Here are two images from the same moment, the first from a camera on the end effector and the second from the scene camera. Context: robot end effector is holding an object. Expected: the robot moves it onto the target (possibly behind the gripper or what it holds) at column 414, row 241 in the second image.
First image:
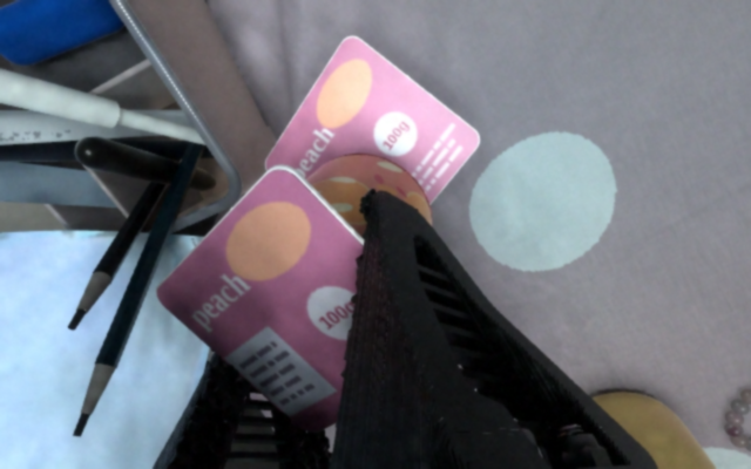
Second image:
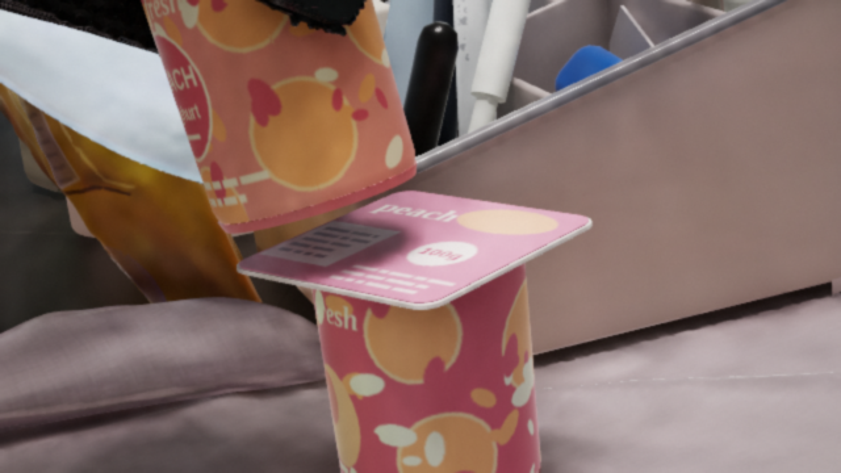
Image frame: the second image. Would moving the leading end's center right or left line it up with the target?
right
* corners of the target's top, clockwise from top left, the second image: (226, 265), (404, 187), (602, 217), (427, 307)
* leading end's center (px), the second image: (320, 201)
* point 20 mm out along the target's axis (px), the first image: (359, 161)
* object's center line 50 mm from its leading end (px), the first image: (317, 291)
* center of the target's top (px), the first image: (368, 153)
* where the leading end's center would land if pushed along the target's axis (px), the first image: (373, 205)
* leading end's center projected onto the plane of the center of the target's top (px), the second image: (327, 250)
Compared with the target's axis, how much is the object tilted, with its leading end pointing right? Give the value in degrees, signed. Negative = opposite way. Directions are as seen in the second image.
+9.7
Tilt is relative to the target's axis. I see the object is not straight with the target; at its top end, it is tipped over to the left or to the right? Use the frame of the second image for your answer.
It is tipped to the left.
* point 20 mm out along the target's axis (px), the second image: (405, 159)
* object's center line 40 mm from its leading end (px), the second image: (269, 36)
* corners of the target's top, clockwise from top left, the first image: (349, 27), (487, 138), (383, 261), (258, 166)
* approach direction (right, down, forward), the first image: [0.13, -0.30, 0.94]
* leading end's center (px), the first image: (368, 213)
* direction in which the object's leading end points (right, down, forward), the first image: [0.27, -0.47, 0.84]
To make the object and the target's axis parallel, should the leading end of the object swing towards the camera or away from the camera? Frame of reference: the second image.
away
